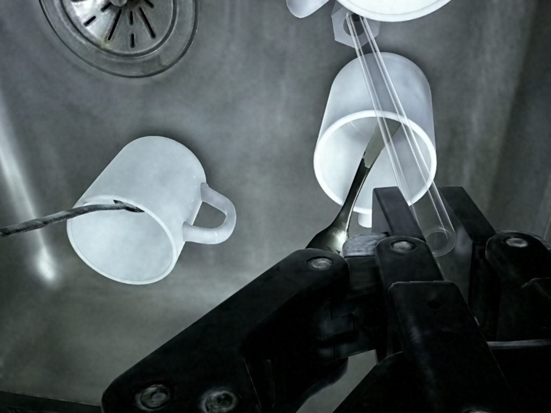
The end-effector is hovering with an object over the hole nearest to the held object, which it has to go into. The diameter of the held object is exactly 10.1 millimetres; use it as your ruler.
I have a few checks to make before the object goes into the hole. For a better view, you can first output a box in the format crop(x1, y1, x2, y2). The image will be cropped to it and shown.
crop(310, 0, 410, 100)
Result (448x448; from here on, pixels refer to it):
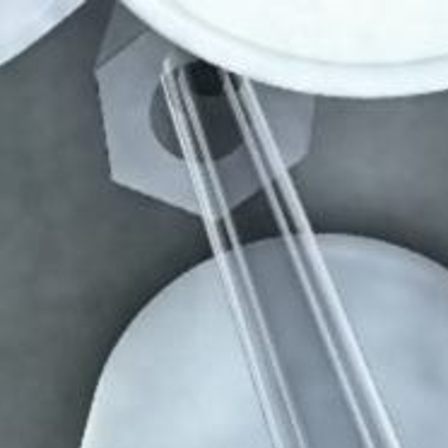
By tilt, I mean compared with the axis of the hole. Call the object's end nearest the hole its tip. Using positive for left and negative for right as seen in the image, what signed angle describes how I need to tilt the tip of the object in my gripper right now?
-9°
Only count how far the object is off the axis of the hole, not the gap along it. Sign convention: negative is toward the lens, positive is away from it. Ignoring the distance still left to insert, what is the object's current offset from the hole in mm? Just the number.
-4.9
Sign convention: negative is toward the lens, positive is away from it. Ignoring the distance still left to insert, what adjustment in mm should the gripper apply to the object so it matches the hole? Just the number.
4.9
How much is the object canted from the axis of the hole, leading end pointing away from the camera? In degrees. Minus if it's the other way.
5
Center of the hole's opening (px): (201, 112)
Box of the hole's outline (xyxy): [149, 60, 253, 163]
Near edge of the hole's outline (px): (212, 61)
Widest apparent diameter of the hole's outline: 104 px
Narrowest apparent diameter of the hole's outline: 101 px
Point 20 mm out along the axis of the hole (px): (188, 169)
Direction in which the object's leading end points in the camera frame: [0.02, -0.55, 0.84]
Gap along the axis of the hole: 1.0 mm
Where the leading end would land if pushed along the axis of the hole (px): (202, 73)
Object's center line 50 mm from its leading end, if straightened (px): (168, 226)
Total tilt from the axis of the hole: 10°
